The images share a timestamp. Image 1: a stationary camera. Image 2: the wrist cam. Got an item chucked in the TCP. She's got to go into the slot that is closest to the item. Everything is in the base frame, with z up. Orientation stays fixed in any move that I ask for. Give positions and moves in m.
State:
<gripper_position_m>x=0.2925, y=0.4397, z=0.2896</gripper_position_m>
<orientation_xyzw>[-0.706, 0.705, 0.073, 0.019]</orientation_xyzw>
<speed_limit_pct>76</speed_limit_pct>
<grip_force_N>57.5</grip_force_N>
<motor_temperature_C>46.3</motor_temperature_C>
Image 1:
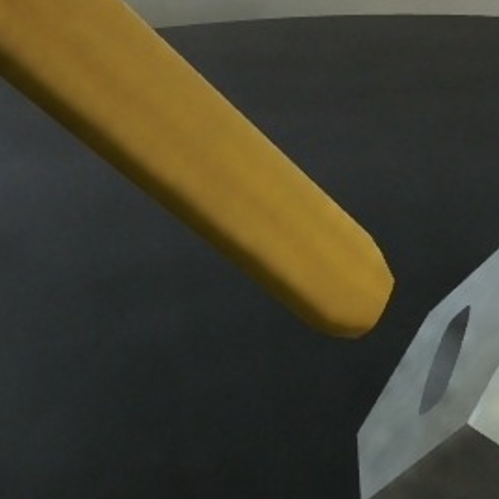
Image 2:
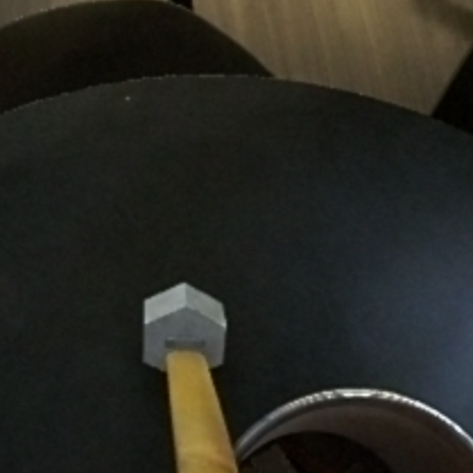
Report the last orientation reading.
[-0.706, 0.705, 0.073, 0.019]
